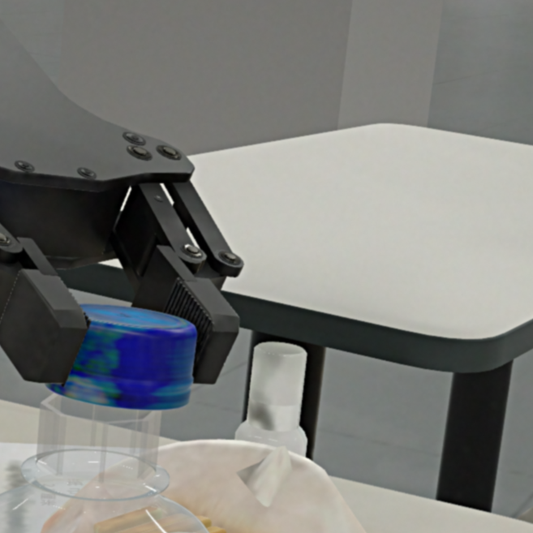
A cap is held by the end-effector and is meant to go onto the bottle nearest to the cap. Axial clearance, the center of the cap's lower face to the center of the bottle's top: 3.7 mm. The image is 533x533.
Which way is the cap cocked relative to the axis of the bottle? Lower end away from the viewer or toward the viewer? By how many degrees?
toward, 5°
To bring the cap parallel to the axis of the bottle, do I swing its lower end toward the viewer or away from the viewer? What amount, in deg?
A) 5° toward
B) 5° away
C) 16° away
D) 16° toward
B
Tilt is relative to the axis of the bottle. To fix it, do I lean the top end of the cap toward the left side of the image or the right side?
Left side
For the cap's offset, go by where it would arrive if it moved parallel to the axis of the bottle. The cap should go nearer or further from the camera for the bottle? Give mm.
Further, 2.4 mm.
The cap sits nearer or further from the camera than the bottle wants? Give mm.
Nearer, 2.4 mm.
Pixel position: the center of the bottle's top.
[101, 405]
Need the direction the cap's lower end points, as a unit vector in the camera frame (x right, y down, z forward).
[-0.14, 0.98, 0.15]
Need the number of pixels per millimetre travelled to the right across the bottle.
4.6
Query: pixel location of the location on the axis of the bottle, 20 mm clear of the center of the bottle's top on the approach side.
[109, 316]
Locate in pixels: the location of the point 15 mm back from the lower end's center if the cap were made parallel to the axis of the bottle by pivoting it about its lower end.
[122, 326]
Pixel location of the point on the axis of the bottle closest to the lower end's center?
[102, 389]
